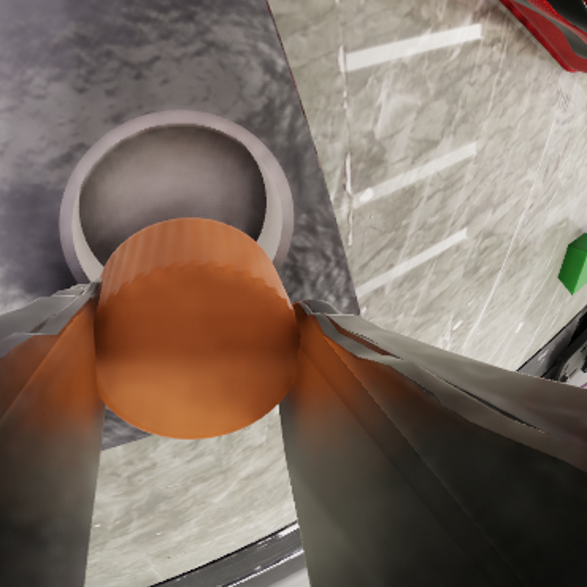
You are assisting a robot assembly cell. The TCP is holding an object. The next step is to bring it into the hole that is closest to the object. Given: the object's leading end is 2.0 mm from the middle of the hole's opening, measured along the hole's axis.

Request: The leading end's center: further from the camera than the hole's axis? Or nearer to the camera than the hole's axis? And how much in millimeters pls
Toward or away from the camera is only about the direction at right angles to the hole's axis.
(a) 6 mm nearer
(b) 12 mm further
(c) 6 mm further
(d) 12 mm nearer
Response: b
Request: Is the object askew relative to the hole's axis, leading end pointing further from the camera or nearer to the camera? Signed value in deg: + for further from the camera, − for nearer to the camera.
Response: 1
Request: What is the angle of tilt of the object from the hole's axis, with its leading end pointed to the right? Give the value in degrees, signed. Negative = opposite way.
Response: 3
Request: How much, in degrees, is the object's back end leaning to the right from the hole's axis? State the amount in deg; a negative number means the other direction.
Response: -3
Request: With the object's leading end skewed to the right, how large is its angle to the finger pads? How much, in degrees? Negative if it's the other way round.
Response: -1
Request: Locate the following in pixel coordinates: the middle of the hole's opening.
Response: (178, 229)
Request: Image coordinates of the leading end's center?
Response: (189, 305)
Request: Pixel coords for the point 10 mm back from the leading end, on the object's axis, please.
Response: (193, 341)
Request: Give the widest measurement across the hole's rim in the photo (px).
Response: 211 px
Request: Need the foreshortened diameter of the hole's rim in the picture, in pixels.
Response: 196 px
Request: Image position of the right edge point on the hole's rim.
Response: (281, 206)
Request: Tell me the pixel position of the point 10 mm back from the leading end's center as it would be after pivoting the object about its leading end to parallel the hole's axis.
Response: (197, 342)
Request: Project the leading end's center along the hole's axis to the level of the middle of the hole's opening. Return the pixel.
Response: (187, 299)
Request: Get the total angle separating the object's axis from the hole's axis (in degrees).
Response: 3 deg
